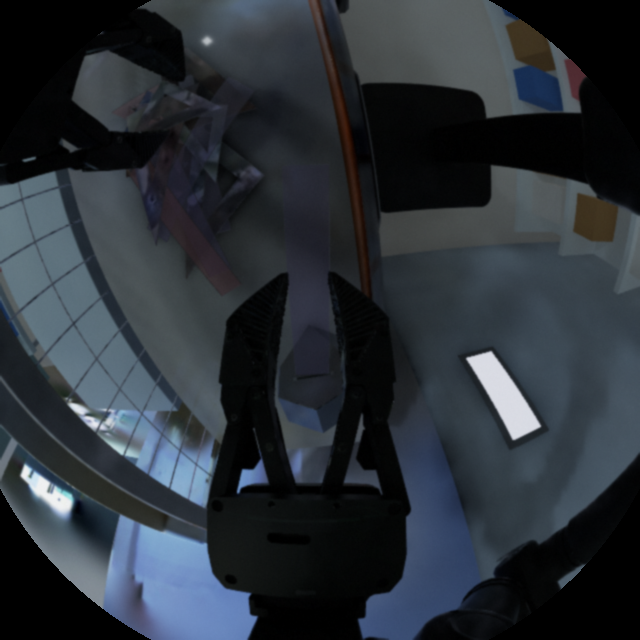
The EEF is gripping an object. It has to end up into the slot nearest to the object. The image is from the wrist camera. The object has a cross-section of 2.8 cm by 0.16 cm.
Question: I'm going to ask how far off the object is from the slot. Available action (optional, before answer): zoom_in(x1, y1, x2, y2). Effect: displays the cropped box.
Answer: zoom_in(230, 260, 380, 410)
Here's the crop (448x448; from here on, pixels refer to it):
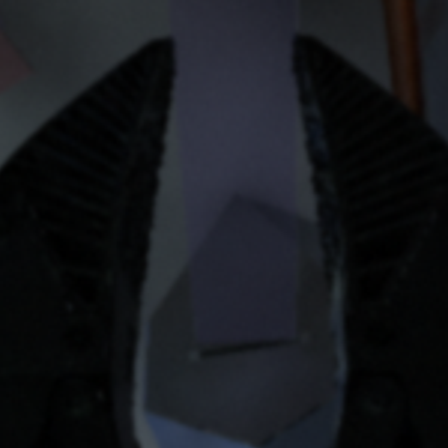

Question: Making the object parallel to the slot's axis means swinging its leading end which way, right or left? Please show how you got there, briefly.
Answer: Leading end at [246, 342]
50 mm back along its center line: [239, 192]
If it were straight, that would be at [210, 202]
The difference has a component of 31.2 px right
At about 4.09 px/mm, that's 31.2 / 4.09 = 7.6 mm
Its rear end leans asin(7.6 / 50) = 9° that way, so its leading end points left
Answer: right

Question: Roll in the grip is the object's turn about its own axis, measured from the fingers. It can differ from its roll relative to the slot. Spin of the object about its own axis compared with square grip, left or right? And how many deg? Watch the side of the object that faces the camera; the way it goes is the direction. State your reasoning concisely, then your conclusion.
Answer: Across its leading end, its midline runs from [197, 344] to [295, 339]
Square in the fingers, that would run from [197, 342] to [295, 341]
So it's rolled about 3° right
Answer: right, 3°

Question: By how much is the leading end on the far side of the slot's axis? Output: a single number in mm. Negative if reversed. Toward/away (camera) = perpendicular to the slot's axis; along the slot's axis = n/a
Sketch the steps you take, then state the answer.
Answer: Leading end at [246, 342], slot at [249, 346]
Gap along the axis ≈ 2.6 mm
Pushed straight in, it lands at [247, 348]
Its miss has a component of 1.0 px towards the camera
Scale that way ≈ 2.5 px/mm
Offset = 1.0 / 2.5 = 0.4 mm
Answer: -0.4

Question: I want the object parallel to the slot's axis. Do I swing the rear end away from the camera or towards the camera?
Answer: towards

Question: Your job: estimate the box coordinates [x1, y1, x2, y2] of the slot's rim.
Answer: [198, 334, 300, 358]

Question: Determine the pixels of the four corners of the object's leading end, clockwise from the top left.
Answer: [197, 342], [295, 337], [295, 341], [197, 346]

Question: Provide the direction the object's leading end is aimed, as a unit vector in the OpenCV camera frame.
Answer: [0.01, 0.86, 0.50]

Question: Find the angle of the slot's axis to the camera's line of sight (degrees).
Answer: 44°
